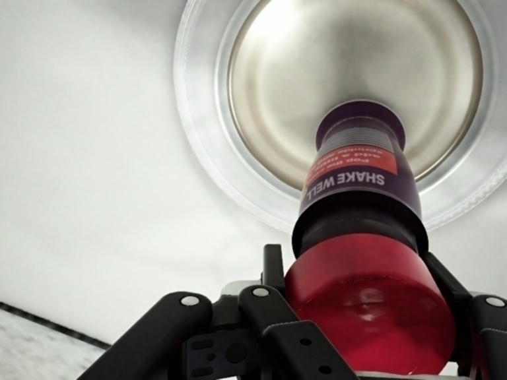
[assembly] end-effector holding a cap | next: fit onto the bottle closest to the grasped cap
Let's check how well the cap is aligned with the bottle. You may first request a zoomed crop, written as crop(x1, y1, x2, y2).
crop(250, 130, 500, 380)
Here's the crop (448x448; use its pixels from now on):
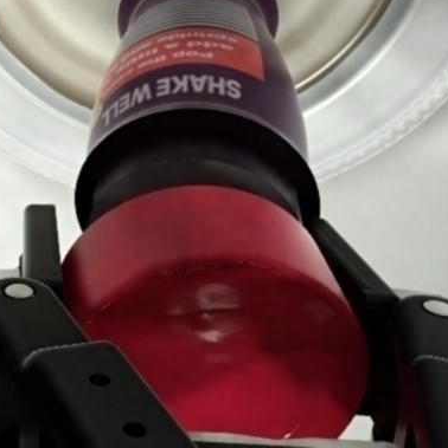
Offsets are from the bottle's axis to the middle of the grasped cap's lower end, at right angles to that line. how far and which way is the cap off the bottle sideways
1 mm left
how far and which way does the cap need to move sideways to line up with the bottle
1 mm right
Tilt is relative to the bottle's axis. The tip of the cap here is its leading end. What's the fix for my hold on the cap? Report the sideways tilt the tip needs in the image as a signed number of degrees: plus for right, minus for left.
11°
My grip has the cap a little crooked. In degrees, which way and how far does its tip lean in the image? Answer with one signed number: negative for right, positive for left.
11°
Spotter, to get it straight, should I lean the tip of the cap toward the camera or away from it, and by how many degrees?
Toward the camera, 6°
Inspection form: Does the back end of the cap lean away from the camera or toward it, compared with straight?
The back end leans 6° toward the camera.
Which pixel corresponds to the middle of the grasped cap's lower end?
(188, 300)
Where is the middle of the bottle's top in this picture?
(192, 245)
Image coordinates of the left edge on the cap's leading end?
(52, 307)
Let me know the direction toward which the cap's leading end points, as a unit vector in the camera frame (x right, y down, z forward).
[0.03, -0.42, 0.91]
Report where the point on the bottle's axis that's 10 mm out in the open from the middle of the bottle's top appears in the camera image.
(191, 280)
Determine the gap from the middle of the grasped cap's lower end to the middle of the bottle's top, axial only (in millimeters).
15 mm
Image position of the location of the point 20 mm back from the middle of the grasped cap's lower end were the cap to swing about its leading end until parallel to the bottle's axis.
(186, 389)
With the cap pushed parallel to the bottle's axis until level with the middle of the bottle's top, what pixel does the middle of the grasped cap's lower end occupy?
(189, 246)
